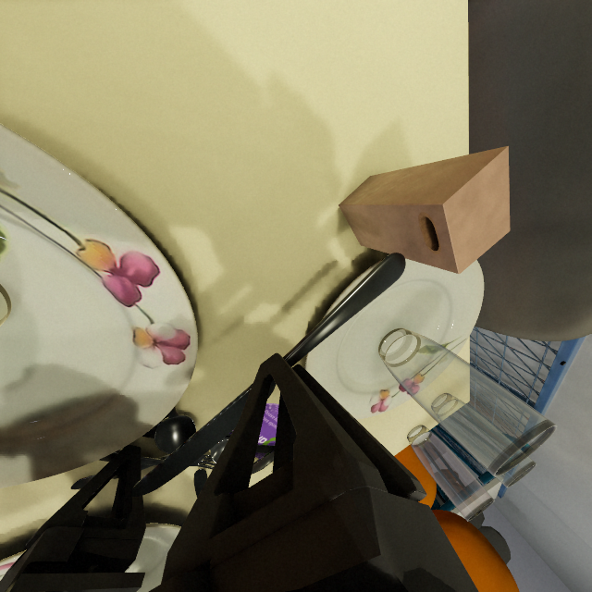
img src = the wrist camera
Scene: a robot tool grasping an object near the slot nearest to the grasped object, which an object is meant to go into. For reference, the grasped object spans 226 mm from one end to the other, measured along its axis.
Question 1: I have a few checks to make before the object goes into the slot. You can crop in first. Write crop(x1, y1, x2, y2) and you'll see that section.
crop(330, 190, 480, 340)
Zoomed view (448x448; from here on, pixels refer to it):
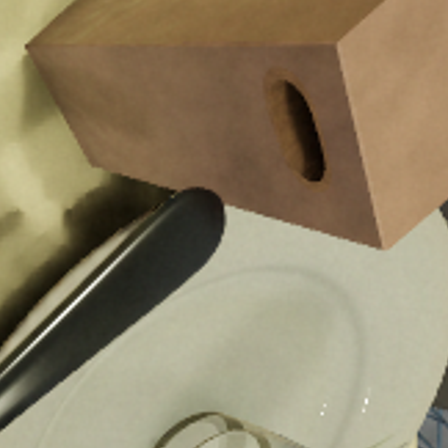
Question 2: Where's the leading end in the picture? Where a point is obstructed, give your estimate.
(221, 202)
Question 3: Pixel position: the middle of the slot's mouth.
(297, 133)
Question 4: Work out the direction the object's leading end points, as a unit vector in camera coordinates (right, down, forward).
[0.74, -0.67, 0.00]
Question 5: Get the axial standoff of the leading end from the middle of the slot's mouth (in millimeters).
12.6 mm
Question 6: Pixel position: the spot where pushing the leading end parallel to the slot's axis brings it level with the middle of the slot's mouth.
(267, 161)
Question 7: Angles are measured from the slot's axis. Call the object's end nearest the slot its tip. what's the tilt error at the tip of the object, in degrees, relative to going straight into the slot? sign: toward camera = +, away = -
-3°
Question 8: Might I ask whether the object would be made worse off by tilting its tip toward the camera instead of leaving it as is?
No
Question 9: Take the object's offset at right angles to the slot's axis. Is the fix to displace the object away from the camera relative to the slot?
No
